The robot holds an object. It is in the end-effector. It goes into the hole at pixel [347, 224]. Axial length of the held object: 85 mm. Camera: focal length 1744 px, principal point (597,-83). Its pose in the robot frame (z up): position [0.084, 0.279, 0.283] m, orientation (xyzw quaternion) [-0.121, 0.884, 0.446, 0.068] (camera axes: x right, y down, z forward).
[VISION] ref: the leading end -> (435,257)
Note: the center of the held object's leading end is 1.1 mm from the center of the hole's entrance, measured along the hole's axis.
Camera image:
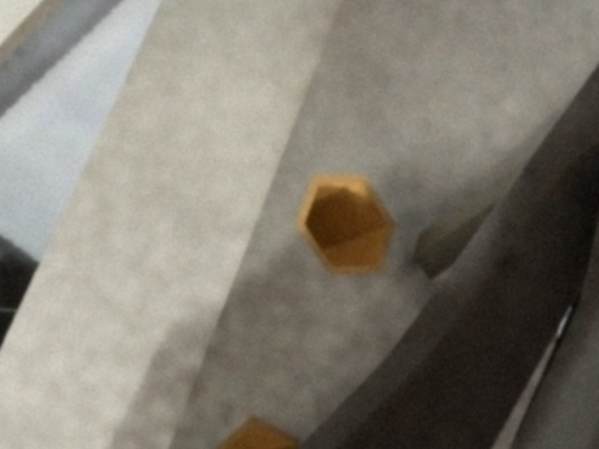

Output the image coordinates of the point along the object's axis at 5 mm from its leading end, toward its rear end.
(466,236)
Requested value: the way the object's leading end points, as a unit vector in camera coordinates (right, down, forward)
[-0.64, 0.50, 0.58]
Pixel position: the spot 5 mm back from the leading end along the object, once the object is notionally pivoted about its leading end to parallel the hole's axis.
(465,246)
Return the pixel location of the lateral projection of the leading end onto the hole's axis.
(354,221)
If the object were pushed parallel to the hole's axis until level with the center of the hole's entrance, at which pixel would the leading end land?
(428,259)
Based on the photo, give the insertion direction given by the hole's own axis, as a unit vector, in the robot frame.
[0.53, 0.85, 0.00]
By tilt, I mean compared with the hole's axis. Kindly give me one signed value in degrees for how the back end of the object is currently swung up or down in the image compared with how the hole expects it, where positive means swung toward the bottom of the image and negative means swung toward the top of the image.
-9°
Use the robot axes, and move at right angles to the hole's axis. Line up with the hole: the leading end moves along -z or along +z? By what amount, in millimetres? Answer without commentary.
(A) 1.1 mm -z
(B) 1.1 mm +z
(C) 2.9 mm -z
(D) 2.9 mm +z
B
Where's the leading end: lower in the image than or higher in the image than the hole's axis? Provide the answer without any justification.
lower
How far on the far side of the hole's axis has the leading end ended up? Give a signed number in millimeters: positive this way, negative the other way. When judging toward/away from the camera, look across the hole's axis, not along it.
7.5
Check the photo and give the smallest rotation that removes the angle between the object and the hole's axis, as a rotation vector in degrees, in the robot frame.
[-9, 6, -2]
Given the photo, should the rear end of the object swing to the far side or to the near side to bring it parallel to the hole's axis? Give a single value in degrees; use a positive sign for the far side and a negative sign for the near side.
-6
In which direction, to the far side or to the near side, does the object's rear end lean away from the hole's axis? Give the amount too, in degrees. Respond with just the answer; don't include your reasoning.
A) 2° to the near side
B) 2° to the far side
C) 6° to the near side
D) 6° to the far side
D
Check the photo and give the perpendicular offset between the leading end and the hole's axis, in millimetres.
9.5
